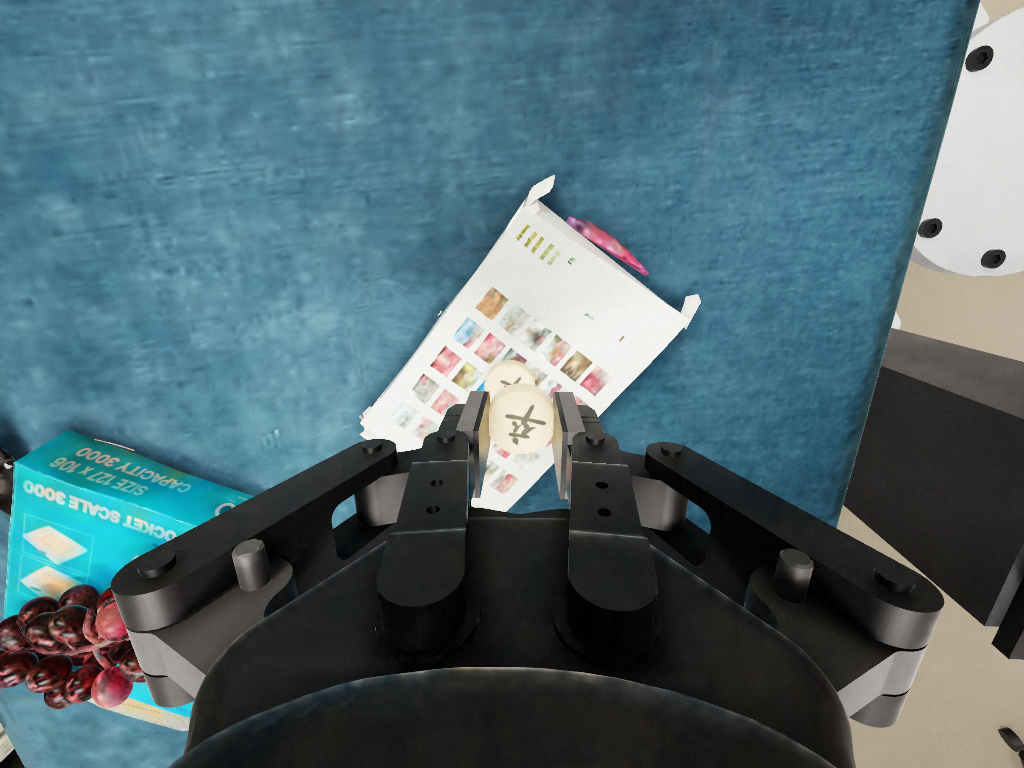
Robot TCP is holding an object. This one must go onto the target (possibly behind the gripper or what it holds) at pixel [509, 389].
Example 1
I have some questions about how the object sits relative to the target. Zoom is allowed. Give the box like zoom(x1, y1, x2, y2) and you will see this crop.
zoom(450, 300, 620, 470)
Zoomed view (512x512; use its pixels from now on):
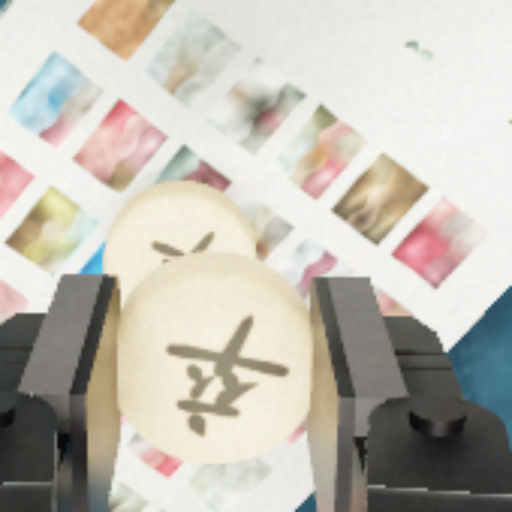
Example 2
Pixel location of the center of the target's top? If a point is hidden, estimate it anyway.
(179, 268)
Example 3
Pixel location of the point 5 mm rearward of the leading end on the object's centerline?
(214, 358)
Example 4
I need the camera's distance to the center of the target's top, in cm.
21.6 cm
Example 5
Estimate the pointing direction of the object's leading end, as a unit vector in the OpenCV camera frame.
[0.03, -0.34, 0.94]
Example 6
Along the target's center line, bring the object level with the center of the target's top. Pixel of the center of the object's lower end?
(217, 222)
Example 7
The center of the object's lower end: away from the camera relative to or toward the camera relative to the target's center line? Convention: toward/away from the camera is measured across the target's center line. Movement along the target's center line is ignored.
Toward
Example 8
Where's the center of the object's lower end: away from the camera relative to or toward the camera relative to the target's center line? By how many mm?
Toward, 8.3 mm
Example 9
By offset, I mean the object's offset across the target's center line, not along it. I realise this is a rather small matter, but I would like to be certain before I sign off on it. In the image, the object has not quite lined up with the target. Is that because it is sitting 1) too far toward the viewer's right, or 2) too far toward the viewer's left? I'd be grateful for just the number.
1
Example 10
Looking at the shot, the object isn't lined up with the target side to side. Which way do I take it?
Left
